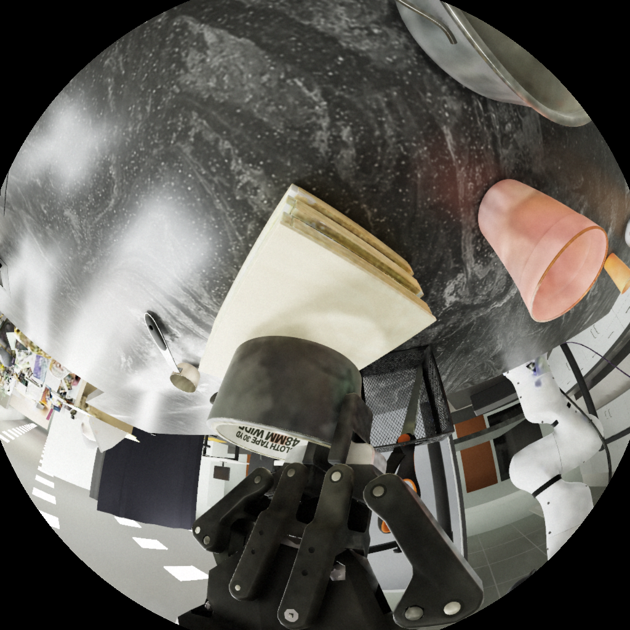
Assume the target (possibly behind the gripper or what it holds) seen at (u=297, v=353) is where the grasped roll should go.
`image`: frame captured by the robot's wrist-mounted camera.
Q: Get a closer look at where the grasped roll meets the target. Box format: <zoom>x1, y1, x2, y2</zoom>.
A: <zoom>70, 100, 460, 490</zoom>
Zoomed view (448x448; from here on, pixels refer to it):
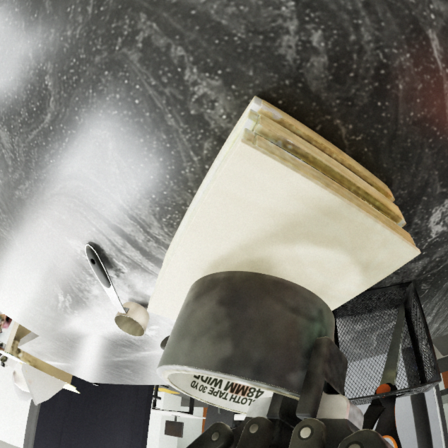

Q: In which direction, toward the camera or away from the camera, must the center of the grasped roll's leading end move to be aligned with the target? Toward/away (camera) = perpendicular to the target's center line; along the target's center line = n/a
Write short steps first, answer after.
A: Leading end at (259, 319), target at (260, 290)
Gap along the axis ≈ 16.7 mm
Pushed straight on, it lands at (259, 294)
Its miss has a component of 4.1 px away from the camera
Scale that way ≈ 0.86 px/mm
Offset = 4.1 / 0.86 = 4.8 mm
=> Toward

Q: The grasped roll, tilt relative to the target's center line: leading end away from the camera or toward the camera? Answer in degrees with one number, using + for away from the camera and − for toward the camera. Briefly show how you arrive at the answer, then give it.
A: If it were straight, the grasped roll would be seen about 64° from end-on
It's seen about 61° from end-on
Its tail end leans 64 - 61 = 3° toward the camera, so its leading end points away from the camera
=> 3

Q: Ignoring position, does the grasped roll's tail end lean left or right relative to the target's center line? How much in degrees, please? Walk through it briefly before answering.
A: Leading end at (259, 319)
30 mm back along its center line: (247, 366)
If it were straight, that would be at (257, 368)
The difference has a component of 10.6 px left
At about 1.9 px/mm, that's 10.6 / 1.9 = 5.6 mm
Its tail end leans asin(5.6 / 30) = 11° that way, so its leading end points right
=> Left, 11 degrees

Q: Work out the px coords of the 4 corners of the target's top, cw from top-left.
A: (241, 137), (421, 253), (269, 346), (146, 311)

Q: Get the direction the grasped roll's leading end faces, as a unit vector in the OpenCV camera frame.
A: [0.16, -0.69, 0.70]
